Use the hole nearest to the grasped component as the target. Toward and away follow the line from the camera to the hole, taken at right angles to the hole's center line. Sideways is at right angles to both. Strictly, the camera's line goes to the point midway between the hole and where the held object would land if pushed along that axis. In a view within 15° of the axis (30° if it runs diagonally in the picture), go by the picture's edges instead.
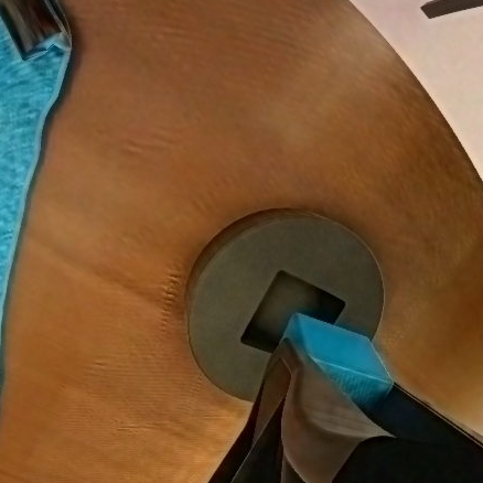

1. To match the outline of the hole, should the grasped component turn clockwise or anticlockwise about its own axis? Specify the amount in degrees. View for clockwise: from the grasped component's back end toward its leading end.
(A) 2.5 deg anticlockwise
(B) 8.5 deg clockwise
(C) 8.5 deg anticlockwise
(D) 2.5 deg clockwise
B

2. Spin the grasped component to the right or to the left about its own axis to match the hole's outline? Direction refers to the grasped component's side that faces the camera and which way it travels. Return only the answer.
Right

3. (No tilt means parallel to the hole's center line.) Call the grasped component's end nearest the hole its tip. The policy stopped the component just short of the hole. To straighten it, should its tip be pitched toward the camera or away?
Its tip should be pitched toward the camera.

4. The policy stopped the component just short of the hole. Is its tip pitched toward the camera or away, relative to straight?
Its tip is pitched away from the camera.

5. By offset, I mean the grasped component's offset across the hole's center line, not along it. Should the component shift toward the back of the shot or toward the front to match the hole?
Toward the front
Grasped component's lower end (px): (316, 357)
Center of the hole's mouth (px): (294, 321)
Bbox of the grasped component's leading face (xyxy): [263, 309, 369, 397]
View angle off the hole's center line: 33.7 deg

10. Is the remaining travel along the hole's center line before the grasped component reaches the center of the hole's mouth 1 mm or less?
No
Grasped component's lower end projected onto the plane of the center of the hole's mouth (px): (295, 329)
